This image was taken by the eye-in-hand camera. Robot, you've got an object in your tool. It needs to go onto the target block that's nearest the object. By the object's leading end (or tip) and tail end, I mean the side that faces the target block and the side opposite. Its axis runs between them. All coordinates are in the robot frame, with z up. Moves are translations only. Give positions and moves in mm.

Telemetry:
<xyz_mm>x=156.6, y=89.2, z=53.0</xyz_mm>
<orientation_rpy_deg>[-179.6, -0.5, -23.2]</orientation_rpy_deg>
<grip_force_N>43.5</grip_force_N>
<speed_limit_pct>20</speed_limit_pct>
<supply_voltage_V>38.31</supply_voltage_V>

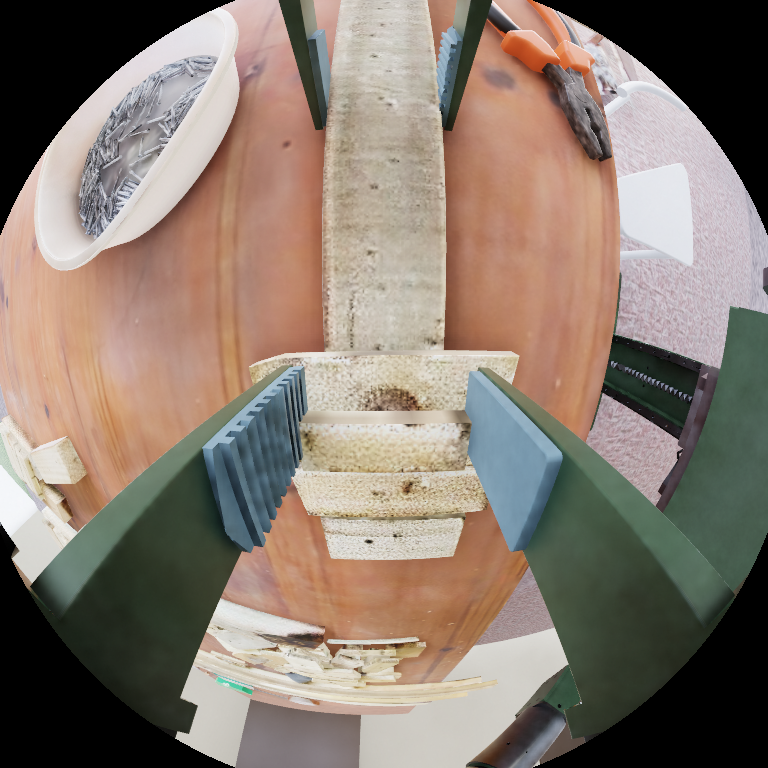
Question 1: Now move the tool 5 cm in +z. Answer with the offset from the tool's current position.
x=0.0, y=0.0, z=50.0

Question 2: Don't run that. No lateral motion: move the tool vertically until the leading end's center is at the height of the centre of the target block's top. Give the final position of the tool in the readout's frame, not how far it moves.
x=156.6, y=89.2, z=30.0
